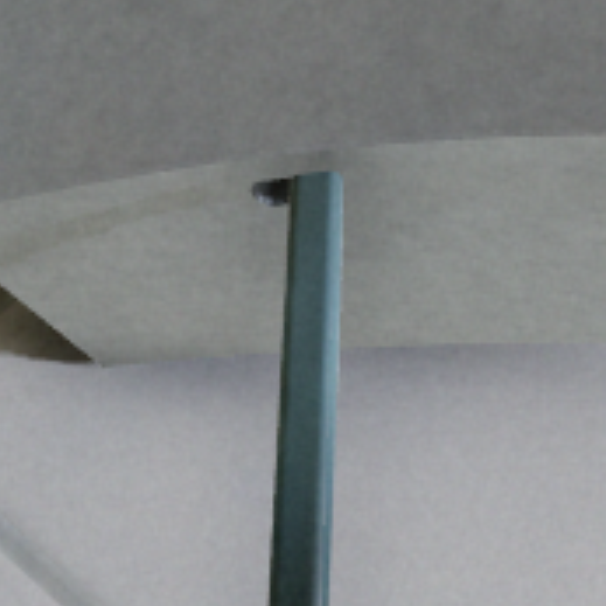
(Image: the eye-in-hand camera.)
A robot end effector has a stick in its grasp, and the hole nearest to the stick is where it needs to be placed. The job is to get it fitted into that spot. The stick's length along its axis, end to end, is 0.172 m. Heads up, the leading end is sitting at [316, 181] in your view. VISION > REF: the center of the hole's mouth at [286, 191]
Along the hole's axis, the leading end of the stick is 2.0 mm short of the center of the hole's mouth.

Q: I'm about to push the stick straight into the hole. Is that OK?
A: No. Tilt the stick's tail end 3° to the far side, pivoting on its leading end. Shift the stick 2.6 mm left and 5.1 mm to the far side. Then slide it straight in.
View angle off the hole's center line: 58°
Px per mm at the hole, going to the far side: 5.8
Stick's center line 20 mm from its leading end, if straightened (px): [306, 396]
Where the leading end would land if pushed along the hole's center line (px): [317, 162]
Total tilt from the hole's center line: 3°
